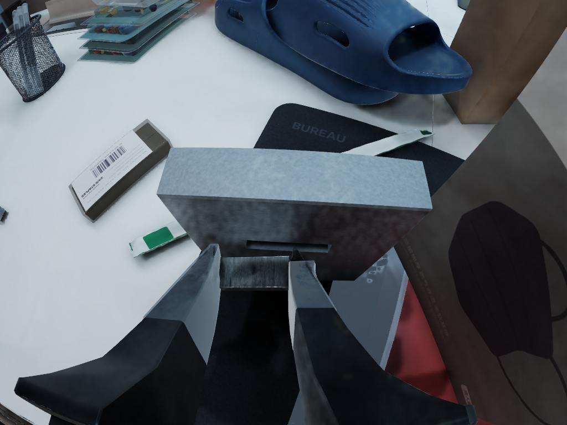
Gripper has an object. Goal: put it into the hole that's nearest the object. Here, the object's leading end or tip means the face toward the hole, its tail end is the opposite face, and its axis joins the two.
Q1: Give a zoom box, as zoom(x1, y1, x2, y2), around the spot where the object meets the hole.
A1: zoom(150, 170, 370, 390)
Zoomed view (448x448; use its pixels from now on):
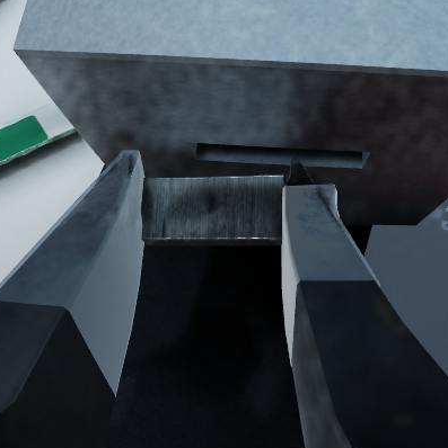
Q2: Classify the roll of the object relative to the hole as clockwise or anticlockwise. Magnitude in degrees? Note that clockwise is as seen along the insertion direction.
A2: anticlockwise, 10°
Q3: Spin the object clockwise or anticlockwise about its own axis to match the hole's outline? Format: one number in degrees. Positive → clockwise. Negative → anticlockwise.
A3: 10
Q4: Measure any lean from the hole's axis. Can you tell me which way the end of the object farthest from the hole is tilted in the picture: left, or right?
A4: Right
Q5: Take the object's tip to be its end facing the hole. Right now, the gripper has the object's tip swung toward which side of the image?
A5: Left
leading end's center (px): (210, 180)
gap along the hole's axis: 5 mm
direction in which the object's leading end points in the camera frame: [0.01, -0.89, 0.45]
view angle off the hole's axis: 71°
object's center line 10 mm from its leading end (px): (208, 230)
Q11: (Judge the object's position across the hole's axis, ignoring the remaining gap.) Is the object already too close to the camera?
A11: No
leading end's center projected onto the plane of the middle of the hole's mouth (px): (212, 156)
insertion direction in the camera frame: [0.05, -0.90, 0.43]
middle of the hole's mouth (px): (279, 156)
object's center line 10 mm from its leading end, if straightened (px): (205, 230)
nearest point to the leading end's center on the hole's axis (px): (278, 181)
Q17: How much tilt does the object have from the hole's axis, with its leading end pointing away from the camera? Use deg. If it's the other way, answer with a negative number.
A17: 1
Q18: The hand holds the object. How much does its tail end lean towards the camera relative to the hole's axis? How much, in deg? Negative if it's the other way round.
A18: 1
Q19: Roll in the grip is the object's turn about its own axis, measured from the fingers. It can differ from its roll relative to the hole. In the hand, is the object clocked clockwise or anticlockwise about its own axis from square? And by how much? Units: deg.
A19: anticlockwise, 10°
